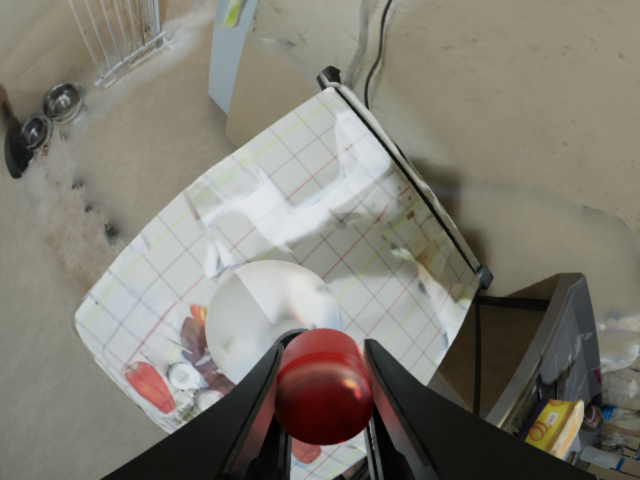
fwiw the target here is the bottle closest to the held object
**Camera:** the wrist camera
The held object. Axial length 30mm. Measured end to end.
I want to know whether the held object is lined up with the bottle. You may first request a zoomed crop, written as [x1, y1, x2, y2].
[230, 250, 440, 460]
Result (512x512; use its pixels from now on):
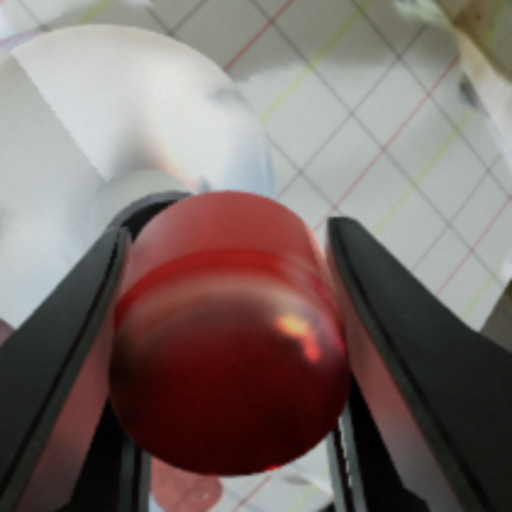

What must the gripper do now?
Tilt the held object's back end 20 deg right and 5 deg up in the image, pivoting on its leading end. Shift the held object 5.8 mm left. Then guide it straight on.
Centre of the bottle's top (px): (169, 261)
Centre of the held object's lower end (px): (226, 279)
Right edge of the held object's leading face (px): (325, 279)
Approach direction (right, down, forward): [-0.34, 0.07, 0.94]
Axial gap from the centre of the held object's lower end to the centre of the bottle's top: 8.8 mm
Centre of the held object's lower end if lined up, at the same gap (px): (187, 281)
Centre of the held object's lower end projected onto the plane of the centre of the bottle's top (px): (206, 260)
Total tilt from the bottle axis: 20 deg
